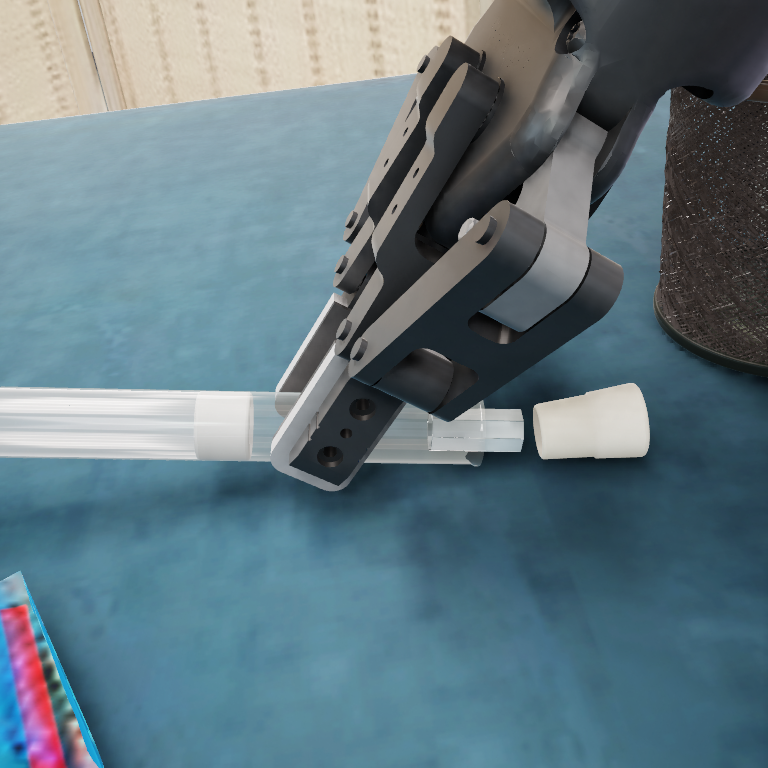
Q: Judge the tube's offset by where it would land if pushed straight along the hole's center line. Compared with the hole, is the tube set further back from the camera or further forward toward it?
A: Further back

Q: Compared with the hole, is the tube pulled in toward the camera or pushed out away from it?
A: Pushed out

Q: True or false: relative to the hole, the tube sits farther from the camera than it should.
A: True

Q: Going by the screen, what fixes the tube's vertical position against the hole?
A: Bring it lower

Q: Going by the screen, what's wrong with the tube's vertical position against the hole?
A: It's high

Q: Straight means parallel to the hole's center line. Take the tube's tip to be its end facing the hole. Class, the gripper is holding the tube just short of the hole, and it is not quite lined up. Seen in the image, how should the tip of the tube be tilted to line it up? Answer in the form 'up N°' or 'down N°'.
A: up 8°

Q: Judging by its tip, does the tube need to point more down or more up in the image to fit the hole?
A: up

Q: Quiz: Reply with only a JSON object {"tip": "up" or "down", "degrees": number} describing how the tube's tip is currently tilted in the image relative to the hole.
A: {"tip": "down", "degrees": 8}

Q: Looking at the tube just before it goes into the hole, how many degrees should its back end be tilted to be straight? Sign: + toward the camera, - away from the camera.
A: -6°

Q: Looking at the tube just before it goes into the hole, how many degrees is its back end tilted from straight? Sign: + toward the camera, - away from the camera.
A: +6°

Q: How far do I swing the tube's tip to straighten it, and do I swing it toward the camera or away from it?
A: 6°, toward the camera
